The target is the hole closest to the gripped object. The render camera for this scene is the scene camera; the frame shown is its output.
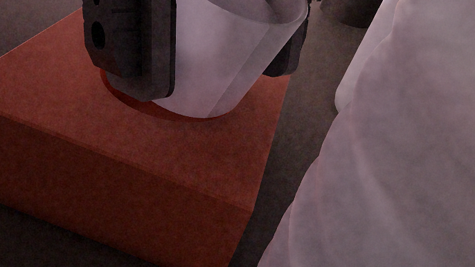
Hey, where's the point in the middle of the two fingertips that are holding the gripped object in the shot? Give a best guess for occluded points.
[209, 60]
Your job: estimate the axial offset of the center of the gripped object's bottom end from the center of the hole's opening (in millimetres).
5.6 mm
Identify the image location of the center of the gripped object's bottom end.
[183, 69]
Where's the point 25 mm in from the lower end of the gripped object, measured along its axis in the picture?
[216, 2]
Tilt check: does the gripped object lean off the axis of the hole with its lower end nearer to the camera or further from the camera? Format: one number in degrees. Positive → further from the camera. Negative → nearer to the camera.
9
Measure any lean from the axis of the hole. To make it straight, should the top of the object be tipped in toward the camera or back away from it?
It should be tipped 9 degrees back away from the camera.
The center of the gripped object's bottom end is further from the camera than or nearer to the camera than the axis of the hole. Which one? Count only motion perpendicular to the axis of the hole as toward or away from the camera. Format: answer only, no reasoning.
Nearer
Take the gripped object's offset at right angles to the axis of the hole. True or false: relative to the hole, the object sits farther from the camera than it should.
False
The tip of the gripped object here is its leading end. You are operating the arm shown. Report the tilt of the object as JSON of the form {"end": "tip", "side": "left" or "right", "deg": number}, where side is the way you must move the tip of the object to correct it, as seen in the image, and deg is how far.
{"end": "tip", "side": "right", "deg": 10}
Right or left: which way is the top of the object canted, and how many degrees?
Right, 10 degrees
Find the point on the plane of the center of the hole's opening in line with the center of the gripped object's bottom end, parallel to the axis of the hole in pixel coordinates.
[179, 85]
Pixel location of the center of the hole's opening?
[171, 79]
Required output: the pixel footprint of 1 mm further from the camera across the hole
1.6
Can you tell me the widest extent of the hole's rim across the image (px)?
141 px
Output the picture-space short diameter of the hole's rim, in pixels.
73 px
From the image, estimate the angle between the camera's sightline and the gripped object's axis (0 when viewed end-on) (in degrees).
53°
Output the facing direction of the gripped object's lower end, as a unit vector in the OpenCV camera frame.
[-0.41, 0.60, 0.69]
